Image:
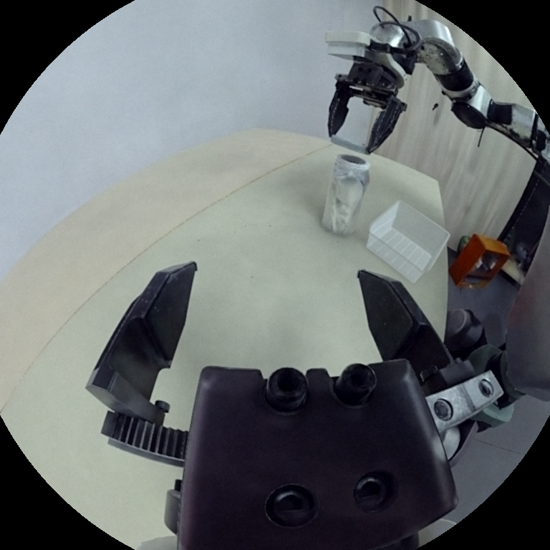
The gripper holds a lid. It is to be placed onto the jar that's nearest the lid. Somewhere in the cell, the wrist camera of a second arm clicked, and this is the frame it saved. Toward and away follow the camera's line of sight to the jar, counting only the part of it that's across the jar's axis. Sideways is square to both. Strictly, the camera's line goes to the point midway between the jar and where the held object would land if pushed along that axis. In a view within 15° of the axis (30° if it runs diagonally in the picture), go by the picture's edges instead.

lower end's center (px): (350, 148)
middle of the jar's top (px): (353, 159)
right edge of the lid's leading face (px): (370, 155)
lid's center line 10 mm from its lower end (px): (352, 140)
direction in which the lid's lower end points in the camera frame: [-0.16, 0.71, 0.68]
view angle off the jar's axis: 74 degrees
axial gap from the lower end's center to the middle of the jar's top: 16.2 mm
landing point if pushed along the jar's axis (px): (348, 159)
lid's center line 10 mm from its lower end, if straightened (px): (351, 140)
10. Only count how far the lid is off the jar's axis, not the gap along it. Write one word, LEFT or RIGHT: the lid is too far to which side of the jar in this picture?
LEFT
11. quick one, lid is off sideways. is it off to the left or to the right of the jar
to the left
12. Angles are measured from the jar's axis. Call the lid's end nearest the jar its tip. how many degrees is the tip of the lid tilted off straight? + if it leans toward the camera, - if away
+8°
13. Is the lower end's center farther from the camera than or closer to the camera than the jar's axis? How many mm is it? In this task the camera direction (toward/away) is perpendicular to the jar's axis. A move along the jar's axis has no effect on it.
Unclear from this view: probably between 14.0 mm closer and 7.0 mm farther. I'd look again from closer, or from another side.
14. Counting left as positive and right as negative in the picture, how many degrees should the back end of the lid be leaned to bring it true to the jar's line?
6°
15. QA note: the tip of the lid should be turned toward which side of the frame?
Right
